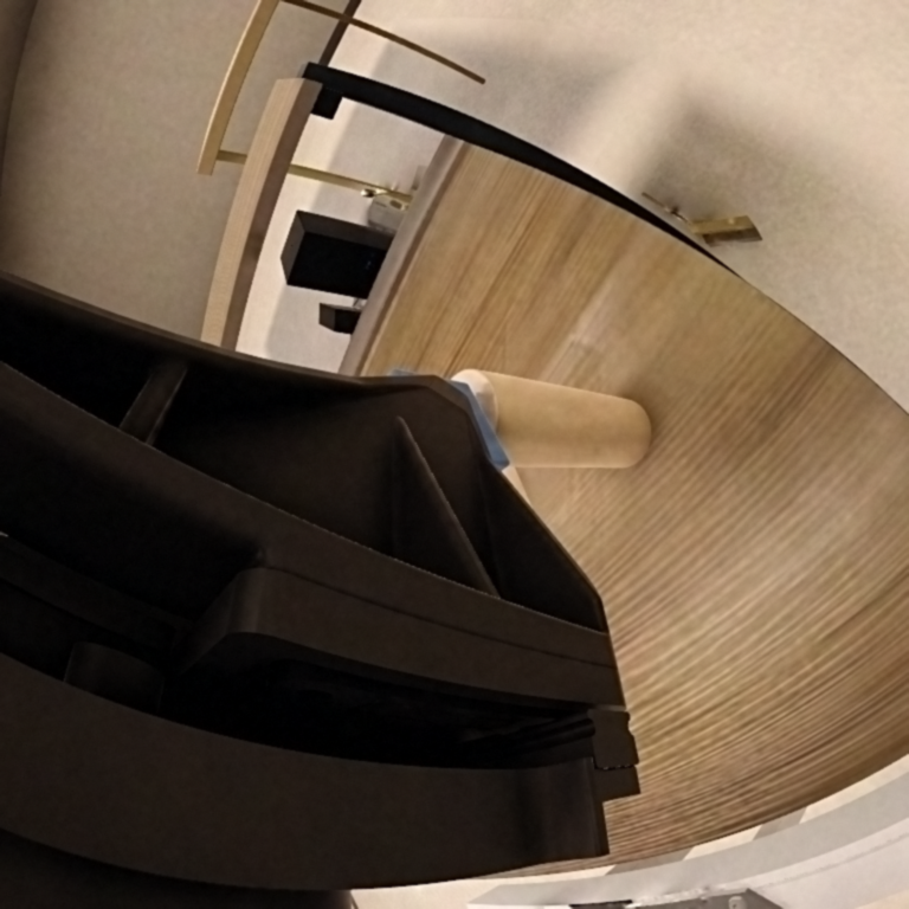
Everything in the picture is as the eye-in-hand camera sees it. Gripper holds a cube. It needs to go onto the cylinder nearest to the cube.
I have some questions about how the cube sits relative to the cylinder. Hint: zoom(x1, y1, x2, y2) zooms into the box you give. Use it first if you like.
zoom(300, 310, 590, 600)
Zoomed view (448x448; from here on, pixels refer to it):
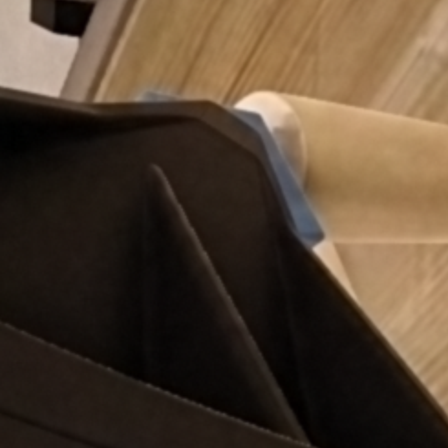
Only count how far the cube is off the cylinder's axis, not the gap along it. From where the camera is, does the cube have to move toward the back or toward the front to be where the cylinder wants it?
back
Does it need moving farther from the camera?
Yes.
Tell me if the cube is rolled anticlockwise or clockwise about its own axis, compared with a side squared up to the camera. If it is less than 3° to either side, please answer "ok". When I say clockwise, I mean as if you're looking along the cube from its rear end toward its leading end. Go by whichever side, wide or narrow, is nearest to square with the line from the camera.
Anticlockwise
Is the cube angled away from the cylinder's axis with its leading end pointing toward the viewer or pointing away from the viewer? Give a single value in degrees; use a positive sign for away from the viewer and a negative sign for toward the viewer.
15.3
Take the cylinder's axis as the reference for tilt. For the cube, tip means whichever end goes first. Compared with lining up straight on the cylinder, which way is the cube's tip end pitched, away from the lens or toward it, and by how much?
Away from the lens, 15.3°
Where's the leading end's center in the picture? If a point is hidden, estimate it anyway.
(236, 217)
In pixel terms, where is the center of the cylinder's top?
(253, 165)
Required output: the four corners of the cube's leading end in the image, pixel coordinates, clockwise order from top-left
(159, 199), (260, 110), (328, 238), (213, 319)
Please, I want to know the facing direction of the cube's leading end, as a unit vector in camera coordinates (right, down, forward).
[0.61, 0.01, 0.79]
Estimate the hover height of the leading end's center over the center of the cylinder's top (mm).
7.6
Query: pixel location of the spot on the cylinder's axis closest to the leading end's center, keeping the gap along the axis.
(221, 162)
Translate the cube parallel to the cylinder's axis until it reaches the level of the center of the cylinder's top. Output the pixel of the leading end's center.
(267, 218)
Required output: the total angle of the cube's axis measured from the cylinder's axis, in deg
15.3
